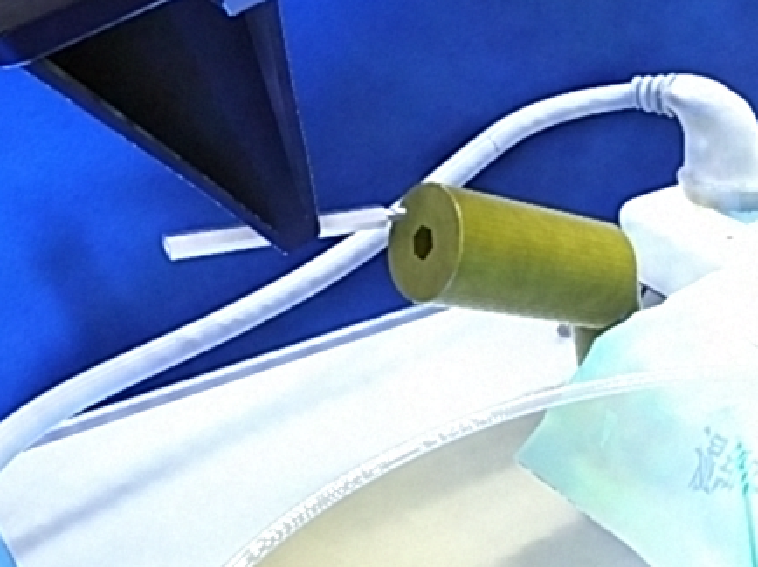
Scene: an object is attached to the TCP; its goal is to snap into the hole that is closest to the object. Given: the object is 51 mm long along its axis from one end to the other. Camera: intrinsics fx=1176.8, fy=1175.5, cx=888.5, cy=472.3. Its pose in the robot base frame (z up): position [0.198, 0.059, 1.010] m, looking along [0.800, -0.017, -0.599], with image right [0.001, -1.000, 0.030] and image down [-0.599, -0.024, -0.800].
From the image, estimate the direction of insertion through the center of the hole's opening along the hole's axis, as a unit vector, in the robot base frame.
[0.66, -0.57, -0.48]
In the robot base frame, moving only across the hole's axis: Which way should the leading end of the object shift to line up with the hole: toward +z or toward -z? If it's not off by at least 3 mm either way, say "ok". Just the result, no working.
-z
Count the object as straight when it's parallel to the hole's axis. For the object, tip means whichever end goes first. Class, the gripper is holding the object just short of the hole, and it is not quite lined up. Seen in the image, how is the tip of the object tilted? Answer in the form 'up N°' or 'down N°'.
up 20°
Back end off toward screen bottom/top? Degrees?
Toward screen bottom, 20°
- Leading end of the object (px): (404, 212)
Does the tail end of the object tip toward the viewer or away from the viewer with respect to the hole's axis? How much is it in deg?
13° away
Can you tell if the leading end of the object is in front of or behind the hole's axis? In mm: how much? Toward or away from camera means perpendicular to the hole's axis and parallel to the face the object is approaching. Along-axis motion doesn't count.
4.5 mm behind
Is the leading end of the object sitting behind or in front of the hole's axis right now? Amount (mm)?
4.5 mm behind
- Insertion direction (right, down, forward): [0.56, 0.00, 0.83]
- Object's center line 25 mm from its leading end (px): (294, 228)
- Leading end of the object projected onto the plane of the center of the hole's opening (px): (415, 214)
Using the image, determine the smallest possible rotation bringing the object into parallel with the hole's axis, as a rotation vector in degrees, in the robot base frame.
[18, 14, 8]
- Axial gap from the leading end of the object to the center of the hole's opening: 2.8 mm
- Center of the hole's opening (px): (423, 242)
